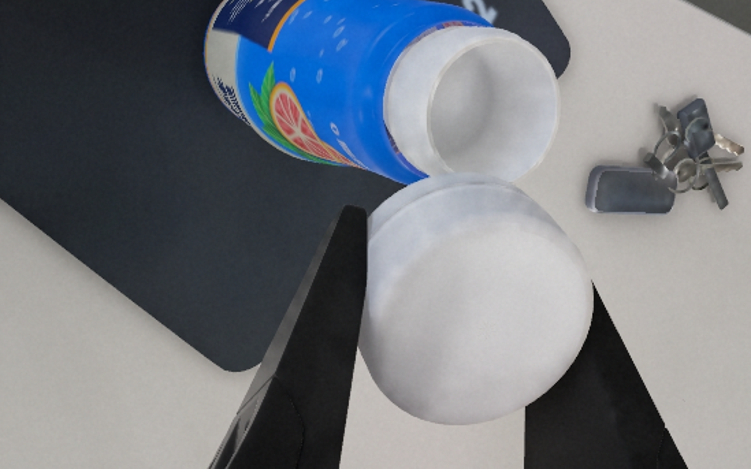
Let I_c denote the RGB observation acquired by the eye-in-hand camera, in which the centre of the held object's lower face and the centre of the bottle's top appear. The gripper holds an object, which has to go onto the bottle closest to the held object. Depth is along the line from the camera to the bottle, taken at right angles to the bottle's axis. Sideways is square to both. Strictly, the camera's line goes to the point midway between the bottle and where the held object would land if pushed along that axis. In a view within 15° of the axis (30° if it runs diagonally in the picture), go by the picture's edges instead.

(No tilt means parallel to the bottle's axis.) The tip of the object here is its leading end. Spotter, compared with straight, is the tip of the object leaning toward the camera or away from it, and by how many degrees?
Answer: Away from the camera, 4°

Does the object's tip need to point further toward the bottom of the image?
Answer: Yes

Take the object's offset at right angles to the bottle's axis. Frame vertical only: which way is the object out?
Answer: Toward the bottom

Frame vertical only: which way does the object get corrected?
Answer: Toward the top

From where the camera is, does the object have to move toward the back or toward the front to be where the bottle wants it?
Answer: back
